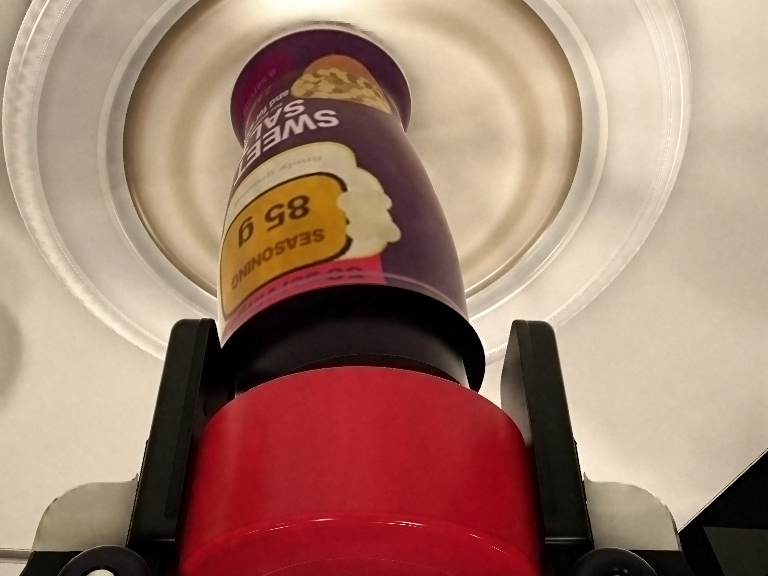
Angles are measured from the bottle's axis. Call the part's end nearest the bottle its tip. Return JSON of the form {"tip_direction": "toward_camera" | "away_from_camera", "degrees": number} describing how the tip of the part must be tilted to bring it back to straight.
{"tip_direction": "away_from_camera", "degrees": 2.6}

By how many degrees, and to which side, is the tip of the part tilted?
6.7° to the right

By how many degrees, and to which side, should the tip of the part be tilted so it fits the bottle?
6.7° to the left

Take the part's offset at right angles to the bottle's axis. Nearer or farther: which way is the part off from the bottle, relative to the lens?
Nearer
